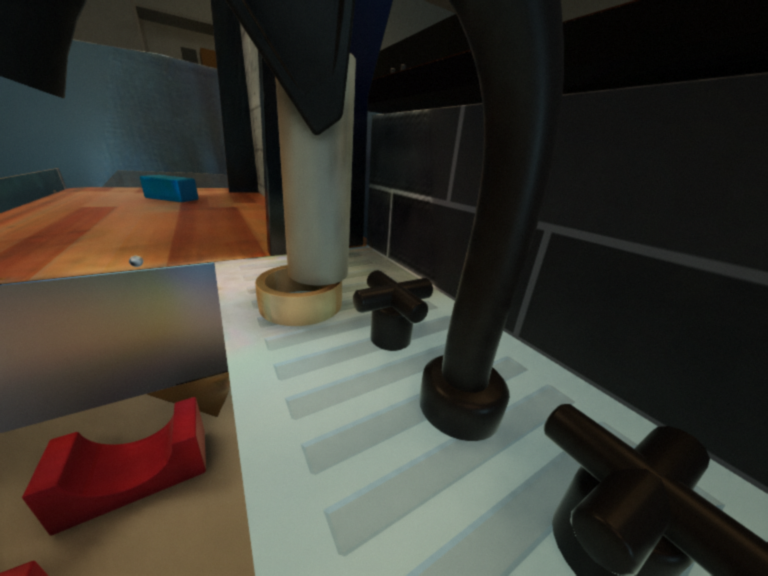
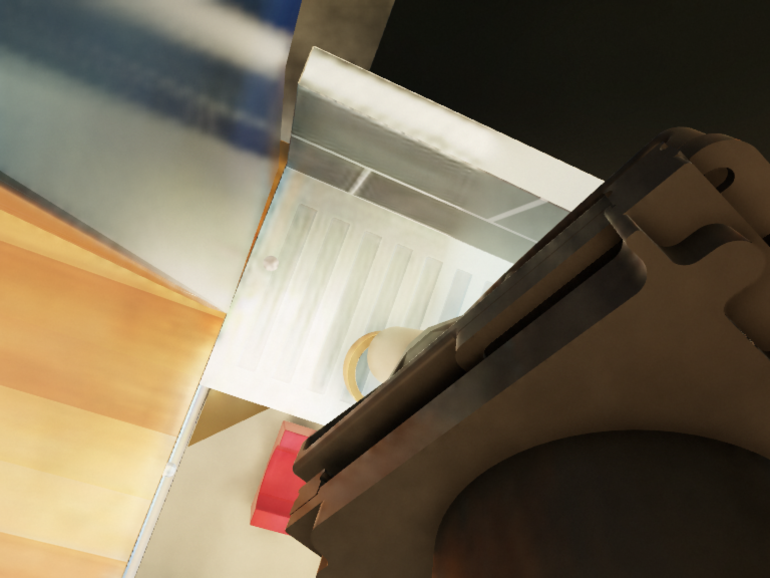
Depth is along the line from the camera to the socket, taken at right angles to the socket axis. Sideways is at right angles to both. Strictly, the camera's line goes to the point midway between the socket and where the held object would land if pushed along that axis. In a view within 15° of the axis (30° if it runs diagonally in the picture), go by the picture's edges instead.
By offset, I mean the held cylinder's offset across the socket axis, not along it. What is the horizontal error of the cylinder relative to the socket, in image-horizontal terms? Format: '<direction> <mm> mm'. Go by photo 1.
right 9 mm
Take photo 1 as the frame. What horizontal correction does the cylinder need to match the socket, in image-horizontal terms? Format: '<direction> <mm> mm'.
left 9 mm
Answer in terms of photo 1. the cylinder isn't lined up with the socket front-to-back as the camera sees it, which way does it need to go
forward, toward the camera
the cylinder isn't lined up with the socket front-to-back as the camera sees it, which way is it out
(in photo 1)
back, away from the camera
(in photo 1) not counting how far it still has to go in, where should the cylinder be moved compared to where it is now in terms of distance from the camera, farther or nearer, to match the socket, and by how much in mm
nearer, 2 mm
